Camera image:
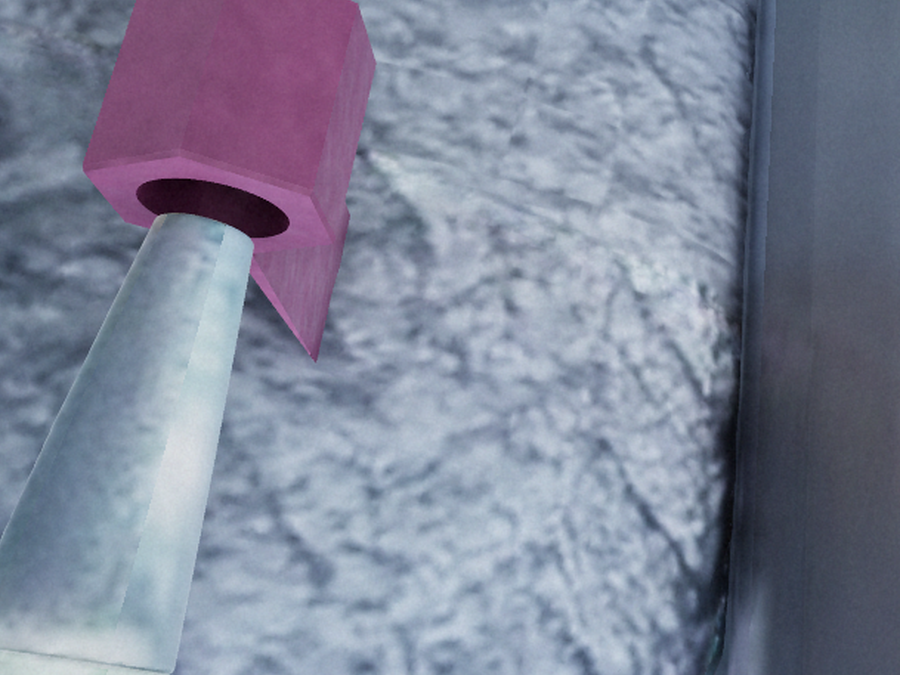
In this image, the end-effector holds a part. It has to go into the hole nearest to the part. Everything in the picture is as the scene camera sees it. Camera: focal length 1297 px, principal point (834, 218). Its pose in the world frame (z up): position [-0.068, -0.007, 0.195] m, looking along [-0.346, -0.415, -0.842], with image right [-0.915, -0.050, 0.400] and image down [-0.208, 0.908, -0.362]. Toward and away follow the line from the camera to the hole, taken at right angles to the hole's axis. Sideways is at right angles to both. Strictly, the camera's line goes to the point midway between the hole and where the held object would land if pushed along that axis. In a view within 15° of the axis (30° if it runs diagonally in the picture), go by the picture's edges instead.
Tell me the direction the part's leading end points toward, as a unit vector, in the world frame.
[-0.07, -1.00, 0.04]
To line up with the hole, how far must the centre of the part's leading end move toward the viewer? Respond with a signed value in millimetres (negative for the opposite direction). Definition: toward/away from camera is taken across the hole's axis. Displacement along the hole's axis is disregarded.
-0.1
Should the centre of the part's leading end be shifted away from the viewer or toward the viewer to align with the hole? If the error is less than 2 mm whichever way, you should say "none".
none
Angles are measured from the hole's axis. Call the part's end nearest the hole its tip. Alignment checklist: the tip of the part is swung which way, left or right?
right
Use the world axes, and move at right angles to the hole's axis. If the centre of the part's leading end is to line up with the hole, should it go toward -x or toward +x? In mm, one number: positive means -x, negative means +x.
0.2
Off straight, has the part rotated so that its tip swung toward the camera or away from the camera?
Toward the camera
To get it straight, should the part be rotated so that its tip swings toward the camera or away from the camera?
Away from the camera
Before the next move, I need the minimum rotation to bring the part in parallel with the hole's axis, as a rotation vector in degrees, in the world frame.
[2, 0, 4]
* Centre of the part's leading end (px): (206, 230)
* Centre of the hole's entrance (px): (214, 209)
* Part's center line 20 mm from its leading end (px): (125, 457)
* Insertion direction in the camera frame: [0.05, -0.91, 0.41]
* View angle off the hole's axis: 69.0°
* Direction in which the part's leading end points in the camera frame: [0.13, -0.90, 0.41]
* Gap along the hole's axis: 2.1 mm
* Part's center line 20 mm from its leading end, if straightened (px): (143, 458)
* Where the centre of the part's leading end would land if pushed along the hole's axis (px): (212, 208)
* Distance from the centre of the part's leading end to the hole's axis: 0.2 mm
